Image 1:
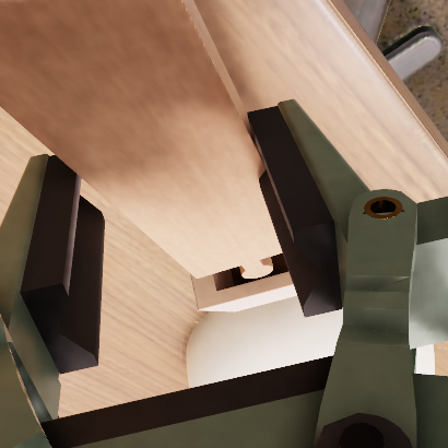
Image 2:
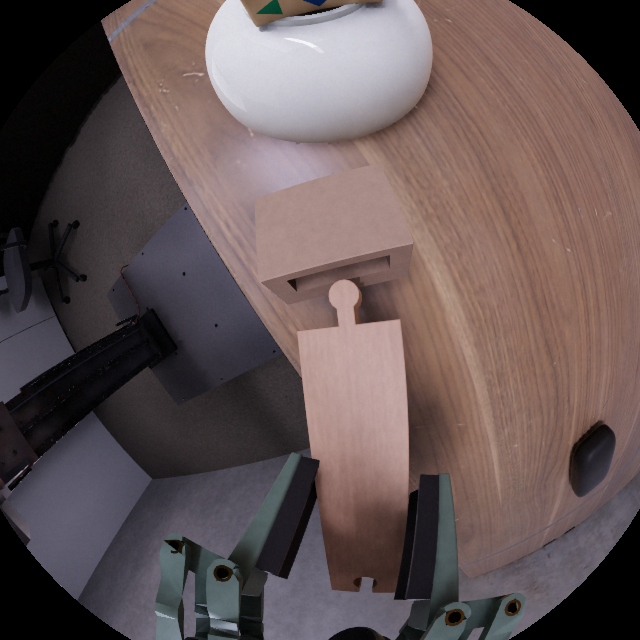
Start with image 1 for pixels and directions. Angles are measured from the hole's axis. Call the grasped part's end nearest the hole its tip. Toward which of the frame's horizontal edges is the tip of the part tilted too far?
Toward the bottom edge
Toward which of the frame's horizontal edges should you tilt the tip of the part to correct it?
Toward the top edge
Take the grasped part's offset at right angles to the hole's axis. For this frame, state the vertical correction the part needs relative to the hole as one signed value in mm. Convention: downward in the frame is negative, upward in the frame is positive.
+1.6 mm
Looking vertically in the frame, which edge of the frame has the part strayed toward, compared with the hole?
The bottom edge
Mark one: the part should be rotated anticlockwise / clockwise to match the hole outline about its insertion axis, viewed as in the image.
clockwise
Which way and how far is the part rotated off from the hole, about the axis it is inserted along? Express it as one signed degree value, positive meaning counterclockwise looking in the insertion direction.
+2.7°
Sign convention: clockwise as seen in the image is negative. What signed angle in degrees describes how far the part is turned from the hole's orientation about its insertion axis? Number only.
2.7
